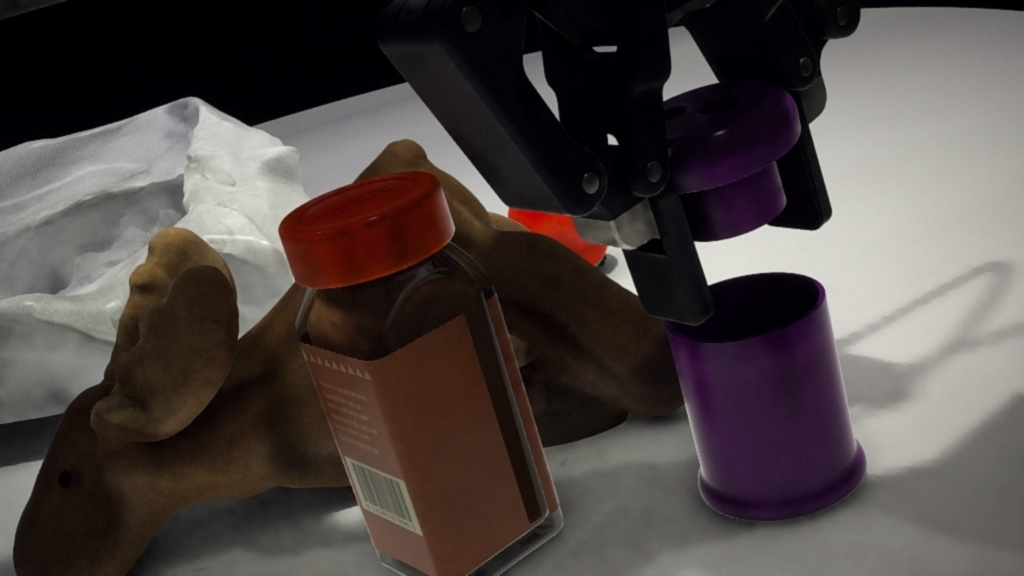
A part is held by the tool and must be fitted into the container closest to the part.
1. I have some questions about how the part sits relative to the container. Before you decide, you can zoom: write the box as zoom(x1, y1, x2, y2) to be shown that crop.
zoom(580, 0, 1000, 420)
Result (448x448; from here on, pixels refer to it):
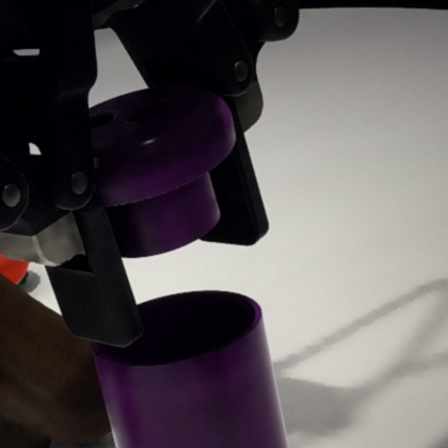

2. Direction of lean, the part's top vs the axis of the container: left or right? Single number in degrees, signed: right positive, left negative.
-4

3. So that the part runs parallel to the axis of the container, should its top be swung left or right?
right
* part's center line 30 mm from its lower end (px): (126, 116)

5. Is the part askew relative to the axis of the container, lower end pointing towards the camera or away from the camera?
away

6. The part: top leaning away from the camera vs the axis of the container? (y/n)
no
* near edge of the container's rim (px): (181, 358)
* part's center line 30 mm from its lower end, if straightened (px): (134, 111)
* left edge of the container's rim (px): (96, 342)

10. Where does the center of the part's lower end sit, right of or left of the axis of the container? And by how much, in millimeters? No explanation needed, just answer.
right, 1.9 mm

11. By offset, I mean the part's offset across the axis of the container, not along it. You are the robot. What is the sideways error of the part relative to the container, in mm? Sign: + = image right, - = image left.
+1.9 mm
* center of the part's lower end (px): (160, 228)
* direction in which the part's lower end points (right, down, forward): [0.34, 0.86, 0.39]

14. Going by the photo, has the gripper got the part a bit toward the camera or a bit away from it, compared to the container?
A bit away from the camera, 2.1 mm.
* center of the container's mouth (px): (174, 326)
